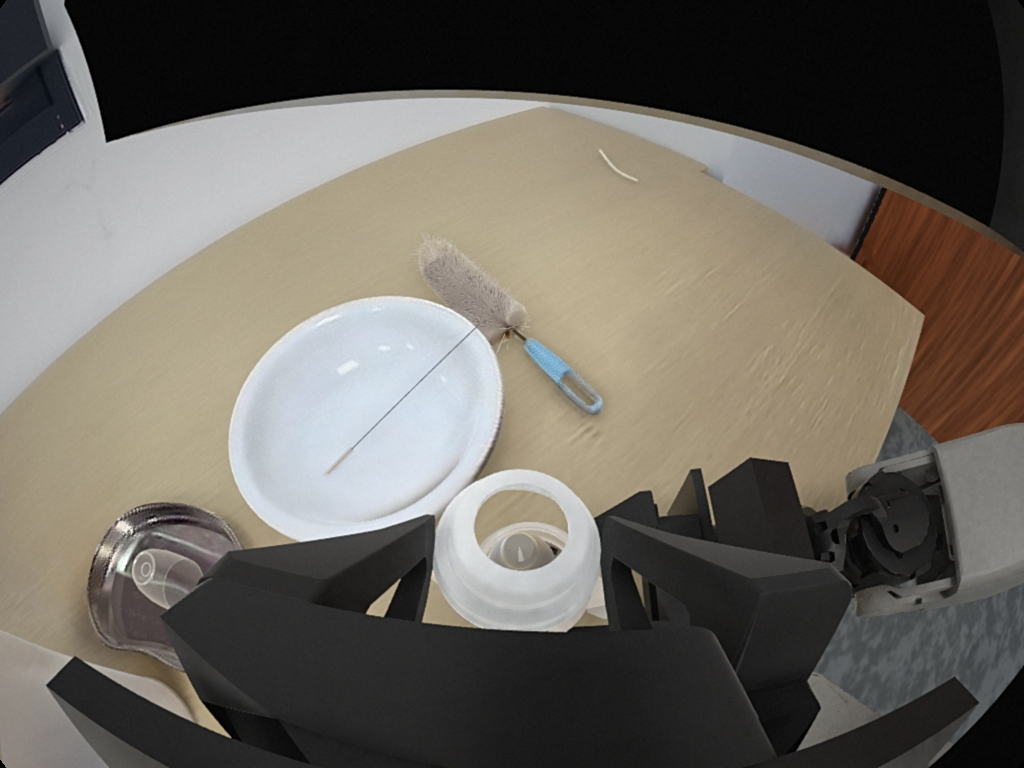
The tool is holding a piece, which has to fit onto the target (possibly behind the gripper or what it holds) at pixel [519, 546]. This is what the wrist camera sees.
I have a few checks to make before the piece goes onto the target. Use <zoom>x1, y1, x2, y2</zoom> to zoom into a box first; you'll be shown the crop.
<zoom>410, 400, 640, 630</zoom>
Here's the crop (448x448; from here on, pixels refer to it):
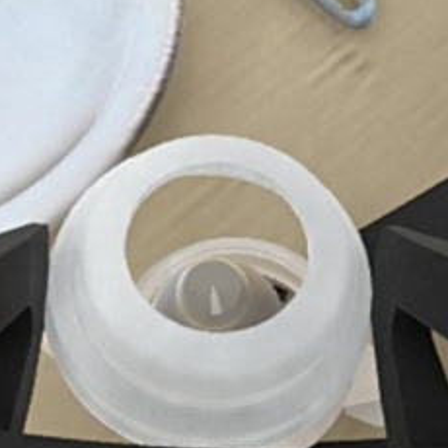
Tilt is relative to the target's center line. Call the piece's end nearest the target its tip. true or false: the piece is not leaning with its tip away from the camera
true
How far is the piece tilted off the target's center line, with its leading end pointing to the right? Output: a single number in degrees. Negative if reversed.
-6
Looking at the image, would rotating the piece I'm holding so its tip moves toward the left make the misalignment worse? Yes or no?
Yes
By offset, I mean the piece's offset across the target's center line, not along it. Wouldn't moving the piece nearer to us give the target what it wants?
No
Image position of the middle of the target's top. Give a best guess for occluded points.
(212, 285)
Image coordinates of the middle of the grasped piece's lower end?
(207, 301)
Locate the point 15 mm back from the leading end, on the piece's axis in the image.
(214, 267)
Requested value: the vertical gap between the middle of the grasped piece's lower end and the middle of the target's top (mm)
4
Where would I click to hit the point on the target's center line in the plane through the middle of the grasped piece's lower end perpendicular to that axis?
(211, 279)
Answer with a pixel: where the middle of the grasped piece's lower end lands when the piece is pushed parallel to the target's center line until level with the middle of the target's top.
(208, 306)
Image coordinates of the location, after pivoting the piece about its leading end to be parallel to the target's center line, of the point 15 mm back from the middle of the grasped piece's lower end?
(203, 274)
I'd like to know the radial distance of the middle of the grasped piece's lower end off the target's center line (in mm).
4
